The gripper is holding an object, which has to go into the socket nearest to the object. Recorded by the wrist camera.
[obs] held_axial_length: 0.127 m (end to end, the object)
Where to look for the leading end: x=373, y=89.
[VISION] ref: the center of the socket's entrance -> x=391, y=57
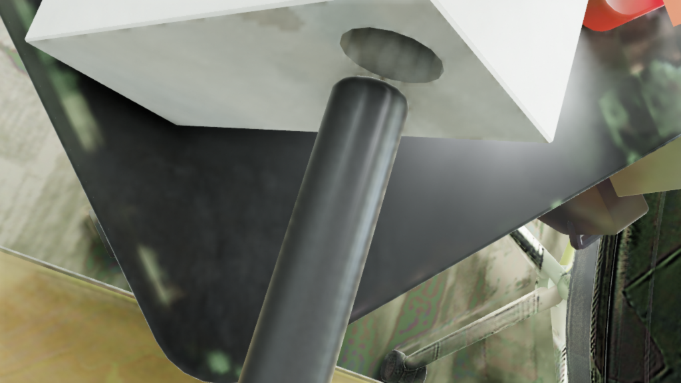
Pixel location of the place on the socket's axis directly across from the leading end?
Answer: x=382, y=83

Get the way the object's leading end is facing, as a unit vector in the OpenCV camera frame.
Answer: [0.28, -0.93, 0.24]

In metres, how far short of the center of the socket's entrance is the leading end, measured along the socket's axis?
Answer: 0.004 m

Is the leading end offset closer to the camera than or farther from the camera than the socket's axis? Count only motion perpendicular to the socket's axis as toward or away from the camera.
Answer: farther

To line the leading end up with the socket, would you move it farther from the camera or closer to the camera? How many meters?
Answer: 0.003 m closer

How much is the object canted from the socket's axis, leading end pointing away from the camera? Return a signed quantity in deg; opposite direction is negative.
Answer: 1.8

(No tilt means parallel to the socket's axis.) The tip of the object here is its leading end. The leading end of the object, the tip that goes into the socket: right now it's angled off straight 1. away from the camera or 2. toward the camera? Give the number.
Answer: 1

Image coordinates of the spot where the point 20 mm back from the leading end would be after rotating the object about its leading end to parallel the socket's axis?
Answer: x=328, y=230

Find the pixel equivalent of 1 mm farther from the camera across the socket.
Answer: 3.3

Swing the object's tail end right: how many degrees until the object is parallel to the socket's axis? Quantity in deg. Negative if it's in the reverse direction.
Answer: -1.1

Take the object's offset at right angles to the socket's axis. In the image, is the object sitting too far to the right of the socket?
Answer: No

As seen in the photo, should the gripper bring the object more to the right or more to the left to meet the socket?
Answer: It should bring it more to the right.

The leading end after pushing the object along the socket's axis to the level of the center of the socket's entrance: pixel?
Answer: x=381, y=63
